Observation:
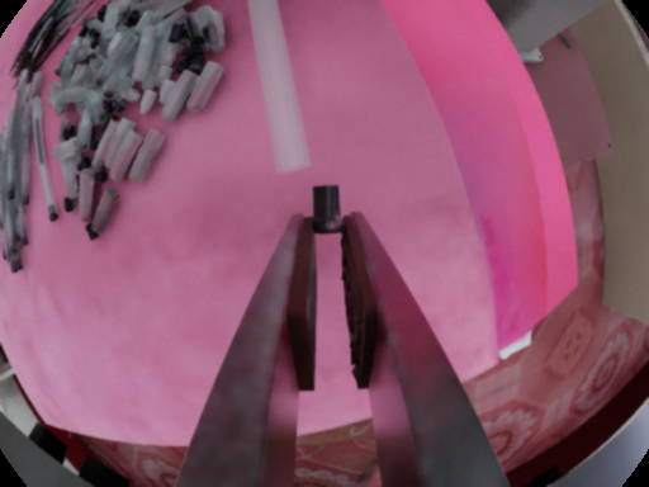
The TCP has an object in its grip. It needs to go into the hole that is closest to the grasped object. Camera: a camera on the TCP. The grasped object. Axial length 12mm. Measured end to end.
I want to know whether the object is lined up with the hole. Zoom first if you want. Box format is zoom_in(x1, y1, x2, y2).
zoom_in(210, 130, 360, 280)
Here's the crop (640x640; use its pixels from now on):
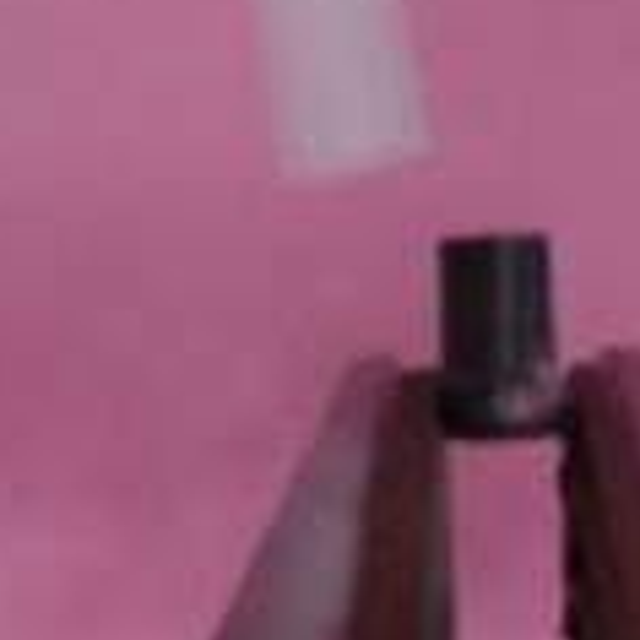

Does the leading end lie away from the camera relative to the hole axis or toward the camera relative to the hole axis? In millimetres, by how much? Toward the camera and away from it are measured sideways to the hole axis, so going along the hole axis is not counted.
Hard to tell from this view: somewhere between 7.0 mm toward and 3.0 mm away. I'd look again from closer, or from another side.

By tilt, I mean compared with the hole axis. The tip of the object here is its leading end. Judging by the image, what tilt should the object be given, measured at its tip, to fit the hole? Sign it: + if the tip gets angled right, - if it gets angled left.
-9°

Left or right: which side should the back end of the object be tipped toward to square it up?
Right

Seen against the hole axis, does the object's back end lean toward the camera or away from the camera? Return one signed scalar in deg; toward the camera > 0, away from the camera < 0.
0

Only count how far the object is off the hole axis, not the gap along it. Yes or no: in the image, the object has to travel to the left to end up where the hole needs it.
Yes

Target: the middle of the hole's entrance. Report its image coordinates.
[358, 162]

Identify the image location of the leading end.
[493, 238]

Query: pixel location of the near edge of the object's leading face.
[495, 234]

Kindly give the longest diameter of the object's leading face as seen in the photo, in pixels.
117

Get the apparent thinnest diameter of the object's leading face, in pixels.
8

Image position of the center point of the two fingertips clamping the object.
[502, 505]

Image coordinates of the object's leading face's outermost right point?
[551, 236]

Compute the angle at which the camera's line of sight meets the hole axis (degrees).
82

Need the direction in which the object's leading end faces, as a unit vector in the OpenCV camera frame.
[-0.05, -0.99, -0.15]

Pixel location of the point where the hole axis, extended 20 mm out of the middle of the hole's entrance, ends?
[421, 466]

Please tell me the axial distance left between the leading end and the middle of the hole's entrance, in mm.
6.8

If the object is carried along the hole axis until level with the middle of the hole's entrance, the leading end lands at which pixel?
[470, 130]

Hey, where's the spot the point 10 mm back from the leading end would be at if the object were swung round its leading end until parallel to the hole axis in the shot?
[525, 399]
